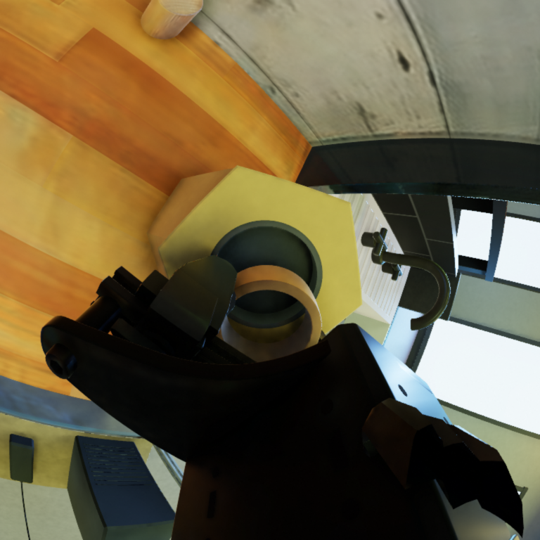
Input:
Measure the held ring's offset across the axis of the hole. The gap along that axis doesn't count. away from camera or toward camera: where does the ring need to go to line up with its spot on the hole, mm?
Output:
toward camera, 13.4 mm

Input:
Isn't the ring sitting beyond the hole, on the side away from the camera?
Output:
Yes
